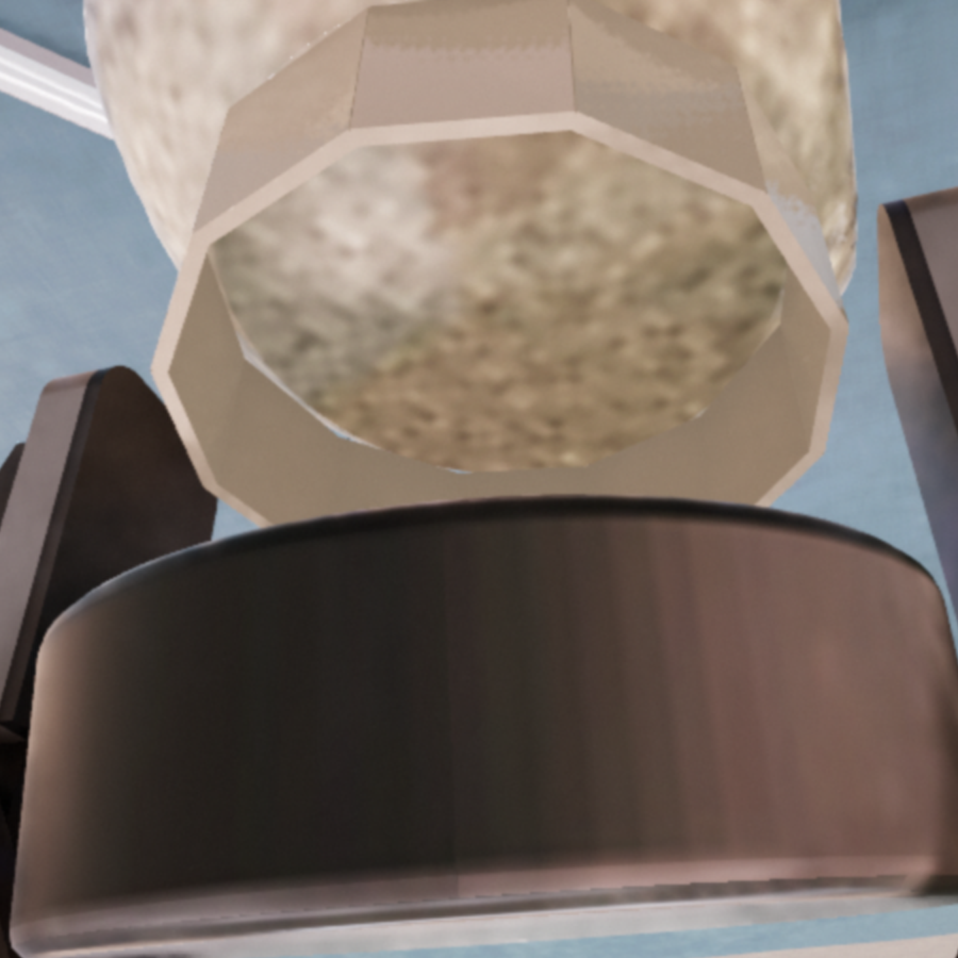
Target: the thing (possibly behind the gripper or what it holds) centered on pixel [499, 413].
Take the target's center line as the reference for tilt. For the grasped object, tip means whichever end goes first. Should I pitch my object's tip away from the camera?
Yes.
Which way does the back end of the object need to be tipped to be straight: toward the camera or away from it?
The back end needs to be tipped toward the camera.
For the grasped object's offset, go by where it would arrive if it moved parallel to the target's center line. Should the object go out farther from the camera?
No
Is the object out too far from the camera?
Yes
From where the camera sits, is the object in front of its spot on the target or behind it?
behind
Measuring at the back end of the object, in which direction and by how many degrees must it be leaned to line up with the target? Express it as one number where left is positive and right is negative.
+3.9°
